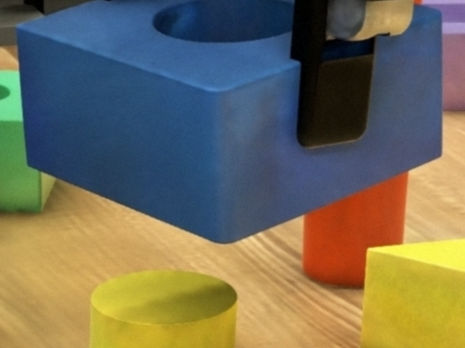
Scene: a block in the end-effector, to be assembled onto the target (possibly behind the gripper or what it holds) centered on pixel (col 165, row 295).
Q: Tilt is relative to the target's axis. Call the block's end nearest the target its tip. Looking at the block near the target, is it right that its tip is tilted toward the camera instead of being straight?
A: No
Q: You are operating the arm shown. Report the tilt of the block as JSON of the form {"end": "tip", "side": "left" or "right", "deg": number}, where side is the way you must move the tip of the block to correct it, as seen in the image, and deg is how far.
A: {"end": "tip", "side": "left", "deg": 3}
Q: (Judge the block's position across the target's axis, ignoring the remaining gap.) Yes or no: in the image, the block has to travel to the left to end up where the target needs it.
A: Yes
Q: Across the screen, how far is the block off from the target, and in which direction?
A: 18 mm to the right
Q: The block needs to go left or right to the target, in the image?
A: Left
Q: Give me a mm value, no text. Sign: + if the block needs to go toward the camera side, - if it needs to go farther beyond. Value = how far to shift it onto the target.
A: -2
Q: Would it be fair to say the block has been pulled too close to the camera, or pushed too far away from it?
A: pulled
